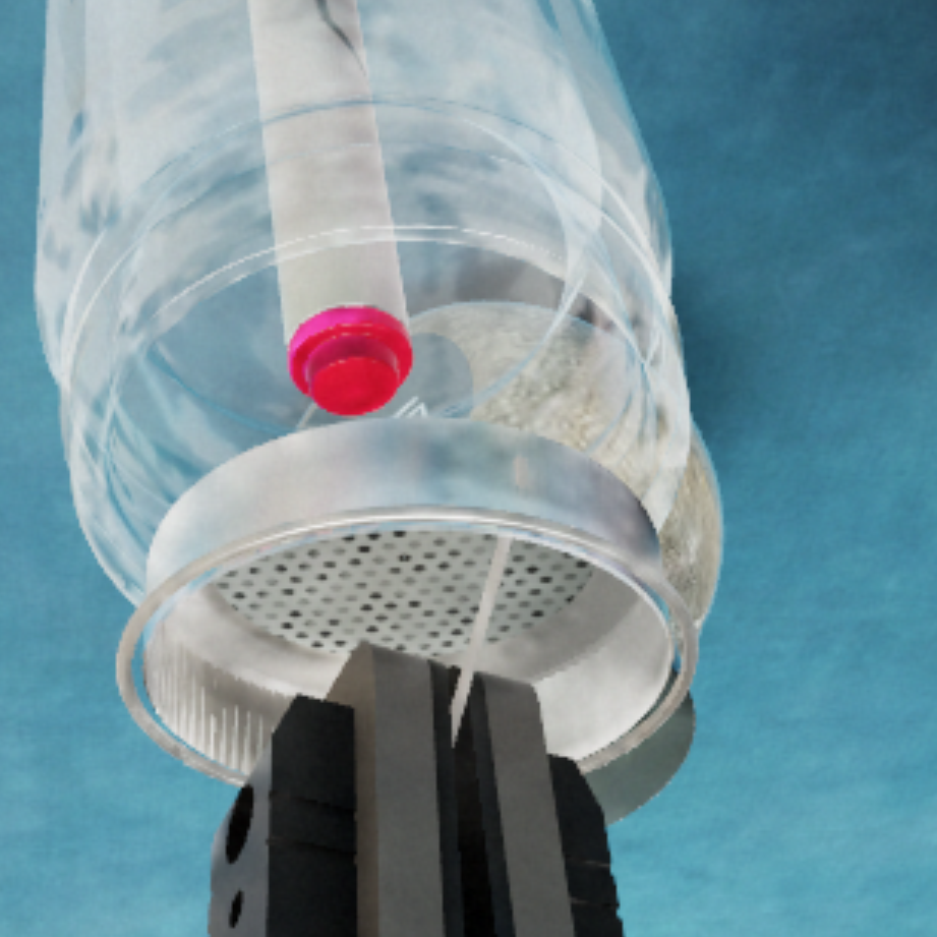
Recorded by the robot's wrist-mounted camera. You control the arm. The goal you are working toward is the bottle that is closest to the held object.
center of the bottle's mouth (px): (387, 478)
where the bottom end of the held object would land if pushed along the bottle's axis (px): (393, 482)
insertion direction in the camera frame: [-0.13, -0.71, 0.69]
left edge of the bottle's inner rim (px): (107, 522)
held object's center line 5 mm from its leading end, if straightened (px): (410, 592)

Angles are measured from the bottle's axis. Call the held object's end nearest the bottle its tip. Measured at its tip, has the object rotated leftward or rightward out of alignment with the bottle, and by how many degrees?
Rightward, 5.5°

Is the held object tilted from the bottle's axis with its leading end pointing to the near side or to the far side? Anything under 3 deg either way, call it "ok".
near side

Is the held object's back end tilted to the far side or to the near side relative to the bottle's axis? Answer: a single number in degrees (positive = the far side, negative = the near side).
11.2
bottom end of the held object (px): (404, 553)
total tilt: 12.5 deg
